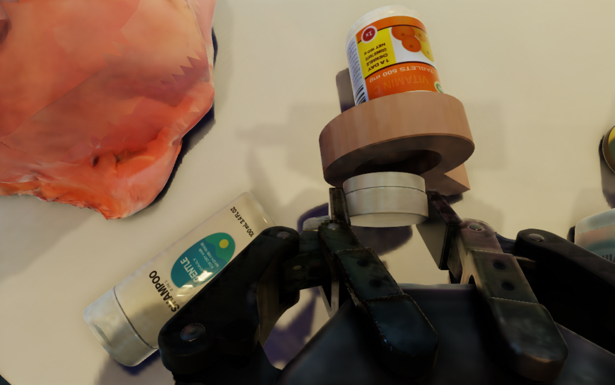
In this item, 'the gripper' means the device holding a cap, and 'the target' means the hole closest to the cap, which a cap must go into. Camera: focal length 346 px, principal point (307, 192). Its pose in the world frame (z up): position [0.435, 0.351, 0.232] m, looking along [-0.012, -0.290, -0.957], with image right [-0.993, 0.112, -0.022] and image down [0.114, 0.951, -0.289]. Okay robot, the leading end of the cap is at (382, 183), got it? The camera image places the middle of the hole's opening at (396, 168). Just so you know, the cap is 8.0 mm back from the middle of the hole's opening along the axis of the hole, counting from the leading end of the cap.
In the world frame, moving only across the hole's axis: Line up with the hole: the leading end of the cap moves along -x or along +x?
-x
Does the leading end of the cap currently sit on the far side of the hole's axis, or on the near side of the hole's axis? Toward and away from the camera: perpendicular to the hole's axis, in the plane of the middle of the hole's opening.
Near side
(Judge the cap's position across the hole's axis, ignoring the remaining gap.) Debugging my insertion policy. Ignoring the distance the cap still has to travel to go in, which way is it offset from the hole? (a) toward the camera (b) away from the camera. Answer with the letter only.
a
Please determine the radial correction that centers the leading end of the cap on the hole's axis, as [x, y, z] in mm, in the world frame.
[-8.5, 0.0, -2.4]
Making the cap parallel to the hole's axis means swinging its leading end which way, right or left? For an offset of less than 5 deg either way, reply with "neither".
Left
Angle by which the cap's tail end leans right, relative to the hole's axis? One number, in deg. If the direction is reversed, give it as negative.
-8
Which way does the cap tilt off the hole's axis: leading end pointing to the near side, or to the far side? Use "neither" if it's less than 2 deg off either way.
neither
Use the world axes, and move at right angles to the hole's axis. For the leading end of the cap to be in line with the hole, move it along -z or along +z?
-z
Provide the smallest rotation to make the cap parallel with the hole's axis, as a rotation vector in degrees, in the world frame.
[2, 0, 7]
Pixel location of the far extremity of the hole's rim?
(397, 180)
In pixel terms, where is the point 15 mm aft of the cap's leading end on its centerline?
(384, 215)
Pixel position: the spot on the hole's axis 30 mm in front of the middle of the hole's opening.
(408, 228)
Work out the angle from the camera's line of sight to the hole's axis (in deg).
72 deg
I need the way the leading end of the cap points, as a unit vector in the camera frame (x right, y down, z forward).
[0.01, -0.97, 0.25]
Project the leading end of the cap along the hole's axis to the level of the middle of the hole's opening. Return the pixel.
(379, 168)
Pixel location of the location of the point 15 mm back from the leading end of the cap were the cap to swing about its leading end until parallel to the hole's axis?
(388, 214)
